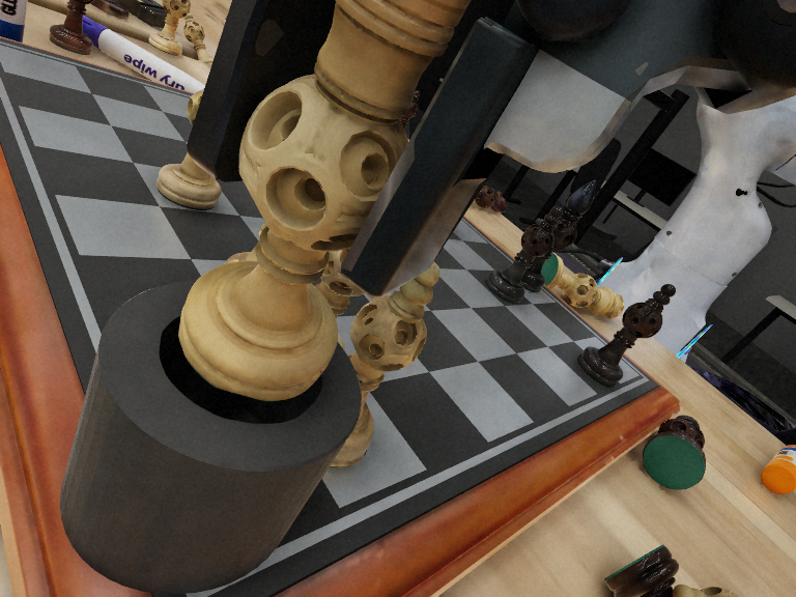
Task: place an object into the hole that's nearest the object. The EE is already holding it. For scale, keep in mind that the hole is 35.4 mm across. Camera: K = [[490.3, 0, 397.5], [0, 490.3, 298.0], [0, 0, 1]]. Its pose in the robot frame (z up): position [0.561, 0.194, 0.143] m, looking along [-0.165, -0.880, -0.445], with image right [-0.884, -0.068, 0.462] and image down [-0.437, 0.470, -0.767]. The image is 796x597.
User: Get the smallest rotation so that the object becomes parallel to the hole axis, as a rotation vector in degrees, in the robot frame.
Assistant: [13, 0, 0]
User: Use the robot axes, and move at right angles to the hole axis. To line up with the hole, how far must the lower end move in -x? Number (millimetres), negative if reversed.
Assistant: -0.4
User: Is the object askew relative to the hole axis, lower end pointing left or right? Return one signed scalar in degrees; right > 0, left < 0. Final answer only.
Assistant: 1
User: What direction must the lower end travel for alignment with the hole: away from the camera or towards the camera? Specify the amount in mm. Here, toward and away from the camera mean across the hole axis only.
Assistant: away, 0.2 mm
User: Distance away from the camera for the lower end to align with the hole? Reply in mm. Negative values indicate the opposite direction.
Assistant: 0.2
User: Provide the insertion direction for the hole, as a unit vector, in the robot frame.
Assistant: [0.00, 0.00, -1.00]
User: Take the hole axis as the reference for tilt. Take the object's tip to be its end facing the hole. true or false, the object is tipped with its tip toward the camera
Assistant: false
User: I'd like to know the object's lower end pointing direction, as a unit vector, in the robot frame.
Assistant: [0.00, -0.22, -0.98]
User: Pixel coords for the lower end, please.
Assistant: [257, 339]
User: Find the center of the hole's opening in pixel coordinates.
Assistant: [246, 358]
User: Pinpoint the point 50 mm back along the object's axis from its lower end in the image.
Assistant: [343, 138]
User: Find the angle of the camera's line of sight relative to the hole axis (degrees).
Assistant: 50°
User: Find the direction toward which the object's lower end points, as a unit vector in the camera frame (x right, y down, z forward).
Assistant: [-0.43, 0.65, 0.63]
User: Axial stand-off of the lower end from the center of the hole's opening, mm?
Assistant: 6.1 mm
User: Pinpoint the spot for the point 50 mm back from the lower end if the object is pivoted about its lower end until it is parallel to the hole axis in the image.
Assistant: [358, 120]
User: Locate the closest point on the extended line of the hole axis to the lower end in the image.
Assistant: [256, 338]
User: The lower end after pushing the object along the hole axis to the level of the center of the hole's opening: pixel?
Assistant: [248, 360]
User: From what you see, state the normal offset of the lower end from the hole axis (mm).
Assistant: 0.5 mm
